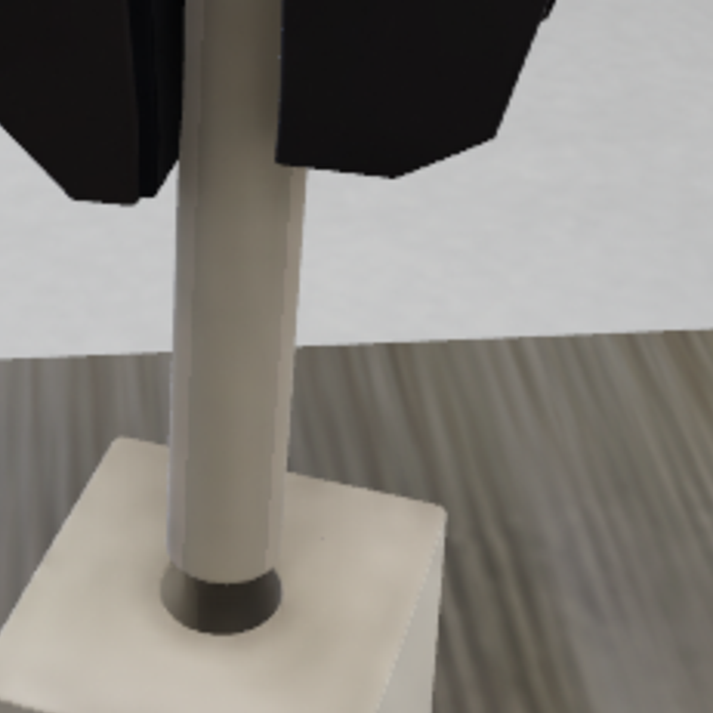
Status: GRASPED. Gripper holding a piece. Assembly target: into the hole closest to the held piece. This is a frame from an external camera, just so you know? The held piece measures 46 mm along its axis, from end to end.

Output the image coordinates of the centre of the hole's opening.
(221, 588)

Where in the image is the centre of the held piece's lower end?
(223, 551)

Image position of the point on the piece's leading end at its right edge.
(280, 553)

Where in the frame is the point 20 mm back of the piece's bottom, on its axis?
(234, 320)

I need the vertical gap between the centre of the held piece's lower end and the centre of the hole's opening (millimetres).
4.2

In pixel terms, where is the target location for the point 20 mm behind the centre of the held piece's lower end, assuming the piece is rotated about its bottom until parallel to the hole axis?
(217, 341)

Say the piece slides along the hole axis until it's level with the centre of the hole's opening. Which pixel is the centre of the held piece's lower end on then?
(224, 591)

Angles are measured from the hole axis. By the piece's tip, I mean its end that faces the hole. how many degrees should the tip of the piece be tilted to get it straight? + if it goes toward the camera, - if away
-8°

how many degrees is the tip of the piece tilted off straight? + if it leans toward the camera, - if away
+8°

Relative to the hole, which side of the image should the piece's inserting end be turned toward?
Right

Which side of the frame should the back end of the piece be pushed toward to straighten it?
Left
